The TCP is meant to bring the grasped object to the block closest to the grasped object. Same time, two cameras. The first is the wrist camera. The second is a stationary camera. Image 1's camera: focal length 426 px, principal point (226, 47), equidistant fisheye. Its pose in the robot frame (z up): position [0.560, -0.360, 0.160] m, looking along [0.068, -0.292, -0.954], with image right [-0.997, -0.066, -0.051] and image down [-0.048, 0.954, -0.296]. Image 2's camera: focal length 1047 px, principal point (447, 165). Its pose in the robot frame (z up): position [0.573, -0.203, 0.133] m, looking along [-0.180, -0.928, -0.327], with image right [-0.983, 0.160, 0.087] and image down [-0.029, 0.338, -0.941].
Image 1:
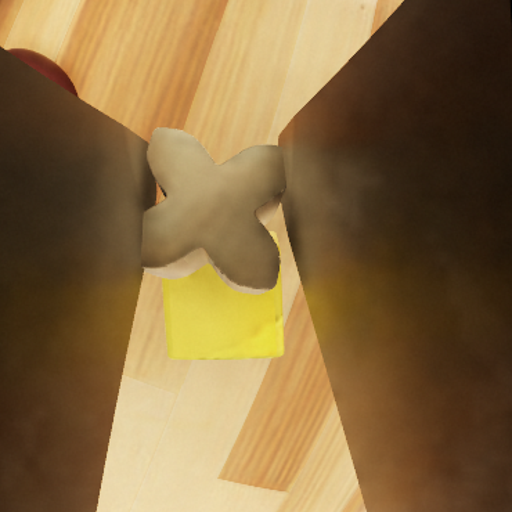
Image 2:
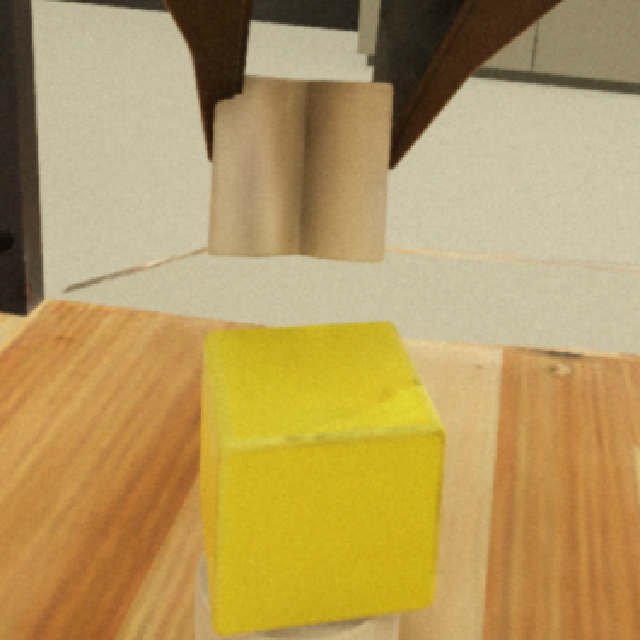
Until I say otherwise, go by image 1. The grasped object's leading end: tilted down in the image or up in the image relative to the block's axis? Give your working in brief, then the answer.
Leading end at (215, 232)
20 mm back along its center line: (211, 211)
If it were straight, that would be at (205, 247)
The difference has a component of 35.3 px up in the image
At about 5.82 px/mm, that's 35.3 / 5.82 = 6.1 mm
Its tail end leans asin(6.1 / 20) = 18° that way, so its leading end points down in the image
Answer: down
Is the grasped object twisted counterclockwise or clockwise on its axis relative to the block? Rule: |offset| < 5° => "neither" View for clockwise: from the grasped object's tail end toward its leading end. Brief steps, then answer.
Across its leading end, its midline runs from (159, 221) to (272, 241)
Matched to the block, that would run from (157, 232) to (273, 228)
So it's rolled about 13° clockwise
Answer: clockwise
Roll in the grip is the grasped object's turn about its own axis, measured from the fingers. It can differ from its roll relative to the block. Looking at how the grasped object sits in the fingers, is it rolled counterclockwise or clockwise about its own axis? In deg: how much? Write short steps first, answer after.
Across its leading end, its midline runs from (159, 221) to (272, 241)
Square in the fingers, that would run from (157, 233) to (273, 228)
So it's rolled about 13° clockwise
Answer: 13° clockwise
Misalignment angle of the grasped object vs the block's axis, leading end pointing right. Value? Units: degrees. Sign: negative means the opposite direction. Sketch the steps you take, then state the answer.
Leading end at (215, 232)
20 mm back along its center line: (211, 211)
If it were straight, that would be at (205, 247)
The difference has a component of 4.9 px right
At about 6.02 px/mm, that's 4.9 / 6.02 = 0.8 mm
Its tail end leans asin(0.8 / 20) = 2° that way, so its leading end points left
Answer: -2
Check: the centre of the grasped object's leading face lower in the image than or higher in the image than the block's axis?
higher
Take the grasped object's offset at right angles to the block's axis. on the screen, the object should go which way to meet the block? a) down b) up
a
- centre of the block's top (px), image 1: (221, 307)
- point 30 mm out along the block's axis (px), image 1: (210, 358)
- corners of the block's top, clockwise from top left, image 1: (159, 250), (279, 246), (284, 358), (167, 360)
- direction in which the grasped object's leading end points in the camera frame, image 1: [0.01, 0.57, 0.82]
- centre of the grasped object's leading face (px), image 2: (300, 249)
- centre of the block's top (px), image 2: (318, 374)
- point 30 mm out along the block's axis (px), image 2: (329, 164)
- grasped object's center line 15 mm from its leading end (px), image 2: (305, 149)
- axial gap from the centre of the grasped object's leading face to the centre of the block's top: 9.2 mm
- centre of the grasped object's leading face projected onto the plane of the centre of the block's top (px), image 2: (297, 305)
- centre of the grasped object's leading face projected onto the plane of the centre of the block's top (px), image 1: (218, 226)
